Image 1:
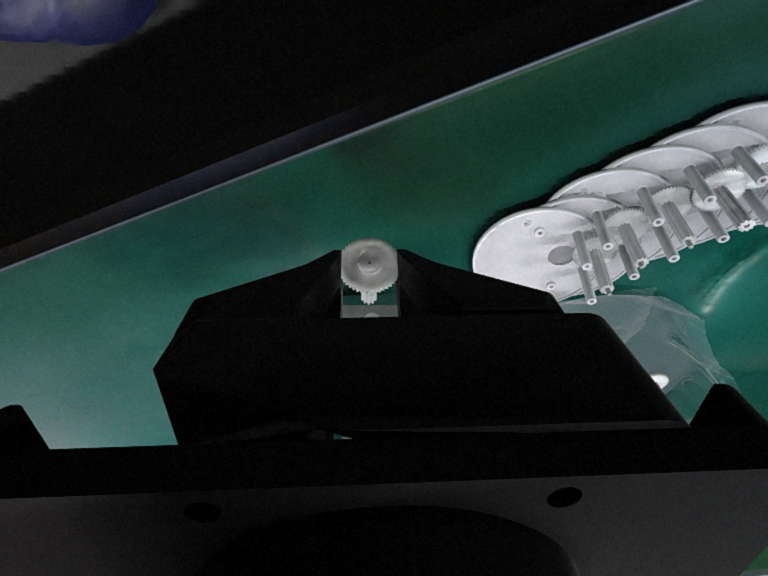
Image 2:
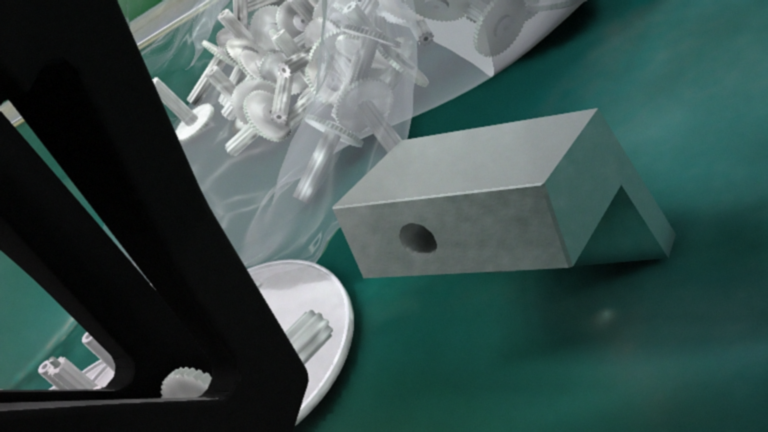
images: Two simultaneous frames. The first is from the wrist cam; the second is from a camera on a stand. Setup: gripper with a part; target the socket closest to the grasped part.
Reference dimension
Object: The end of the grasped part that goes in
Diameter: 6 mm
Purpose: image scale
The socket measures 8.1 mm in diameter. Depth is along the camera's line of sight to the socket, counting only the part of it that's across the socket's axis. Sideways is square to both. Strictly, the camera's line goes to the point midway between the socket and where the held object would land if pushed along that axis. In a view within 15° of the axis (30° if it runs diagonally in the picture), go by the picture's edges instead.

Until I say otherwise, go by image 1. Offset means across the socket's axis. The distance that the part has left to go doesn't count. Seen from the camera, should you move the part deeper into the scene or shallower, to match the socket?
Deeper

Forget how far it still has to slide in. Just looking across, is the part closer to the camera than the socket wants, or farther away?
closer

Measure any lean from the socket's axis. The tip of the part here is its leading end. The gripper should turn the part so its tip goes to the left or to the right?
So the tip goes to the right.

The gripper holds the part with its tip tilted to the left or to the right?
The tip is tilted to the left.

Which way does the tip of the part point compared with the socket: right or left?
Left
